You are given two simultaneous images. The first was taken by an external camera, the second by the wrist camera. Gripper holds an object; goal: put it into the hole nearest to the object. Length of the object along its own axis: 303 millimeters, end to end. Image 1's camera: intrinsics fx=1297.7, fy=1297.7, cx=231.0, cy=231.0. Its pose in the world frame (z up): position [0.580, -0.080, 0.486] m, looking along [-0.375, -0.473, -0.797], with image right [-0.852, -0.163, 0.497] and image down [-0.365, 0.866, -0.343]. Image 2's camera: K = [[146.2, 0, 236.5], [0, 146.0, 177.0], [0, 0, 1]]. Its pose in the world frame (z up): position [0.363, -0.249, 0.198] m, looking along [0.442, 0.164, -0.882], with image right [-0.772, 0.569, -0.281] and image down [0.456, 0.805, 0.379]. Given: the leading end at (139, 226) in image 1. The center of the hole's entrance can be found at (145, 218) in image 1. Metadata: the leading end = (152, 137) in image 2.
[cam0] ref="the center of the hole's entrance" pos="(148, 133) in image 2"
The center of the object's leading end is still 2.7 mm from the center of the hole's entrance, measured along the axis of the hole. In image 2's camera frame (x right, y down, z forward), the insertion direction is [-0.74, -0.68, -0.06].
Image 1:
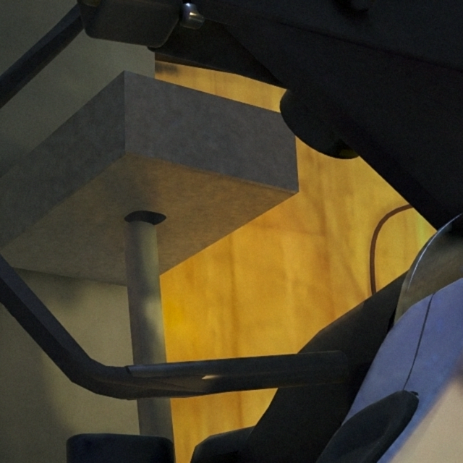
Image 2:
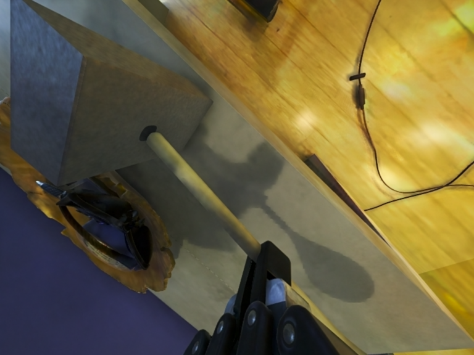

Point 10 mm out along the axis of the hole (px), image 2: (159, 143)

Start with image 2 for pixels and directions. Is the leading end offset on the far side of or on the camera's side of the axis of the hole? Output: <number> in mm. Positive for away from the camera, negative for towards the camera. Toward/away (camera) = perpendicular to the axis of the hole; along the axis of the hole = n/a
2

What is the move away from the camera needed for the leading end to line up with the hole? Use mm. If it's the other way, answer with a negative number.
-2

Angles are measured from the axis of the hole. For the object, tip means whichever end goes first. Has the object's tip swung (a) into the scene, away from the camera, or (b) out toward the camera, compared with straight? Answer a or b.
a

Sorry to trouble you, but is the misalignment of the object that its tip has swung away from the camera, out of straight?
Yes
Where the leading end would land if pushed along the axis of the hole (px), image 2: (149, 134)
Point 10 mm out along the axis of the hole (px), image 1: (145, 245)
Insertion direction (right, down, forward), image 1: [-0.04, -0.93, 0.37]
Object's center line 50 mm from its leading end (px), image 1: (149, 359)
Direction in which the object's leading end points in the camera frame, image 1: [-0.10, -0.87, 0.48]
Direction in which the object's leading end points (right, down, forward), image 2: [-0.68, -0.73, 0.06]
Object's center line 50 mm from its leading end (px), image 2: (200, 189)
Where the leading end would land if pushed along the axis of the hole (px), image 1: (138, 219)

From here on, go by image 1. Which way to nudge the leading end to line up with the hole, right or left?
Right

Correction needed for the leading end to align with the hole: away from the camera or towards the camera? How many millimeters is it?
Towards, 1 mm
